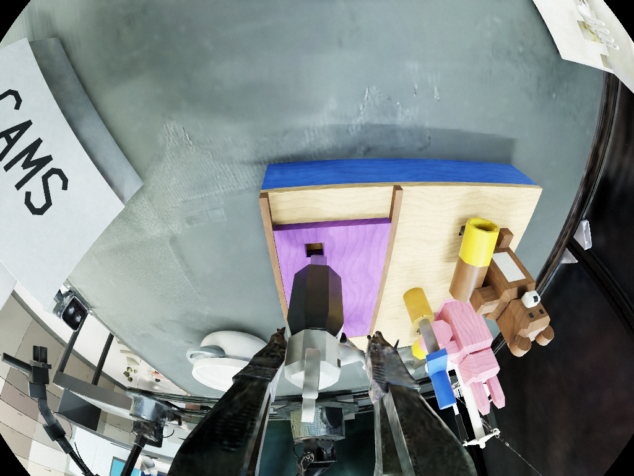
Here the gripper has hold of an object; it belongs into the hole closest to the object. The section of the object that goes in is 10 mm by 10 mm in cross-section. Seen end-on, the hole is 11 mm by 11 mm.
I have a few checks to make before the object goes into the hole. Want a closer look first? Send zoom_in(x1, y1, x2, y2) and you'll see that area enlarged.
zoom_in(280, 220, 380, 320)
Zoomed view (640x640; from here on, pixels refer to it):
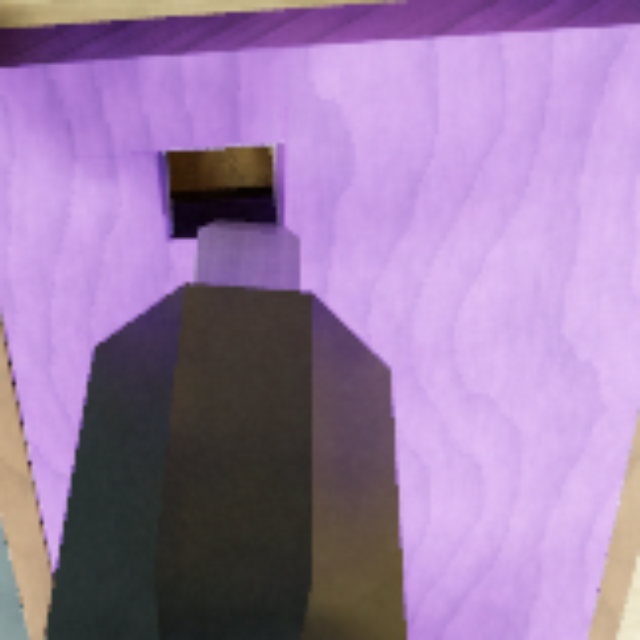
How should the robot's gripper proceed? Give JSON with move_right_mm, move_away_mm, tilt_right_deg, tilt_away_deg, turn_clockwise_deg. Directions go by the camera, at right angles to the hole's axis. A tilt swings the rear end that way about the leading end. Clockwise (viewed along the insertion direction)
{"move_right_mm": -1.9, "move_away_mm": -4.4, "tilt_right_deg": 5, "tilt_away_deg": 9, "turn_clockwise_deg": -6}
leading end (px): (247, 250)
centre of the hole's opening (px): (223, 195)
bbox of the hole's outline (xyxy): [161, 147, 281, 242]
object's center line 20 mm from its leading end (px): (240, 375)
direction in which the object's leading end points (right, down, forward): [0.04, -0.50, 0.87]
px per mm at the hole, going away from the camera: 7.5
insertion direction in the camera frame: [-0.07, -0.62, 0.78]
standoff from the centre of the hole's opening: 4 mm
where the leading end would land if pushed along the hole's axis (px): (244, 226)
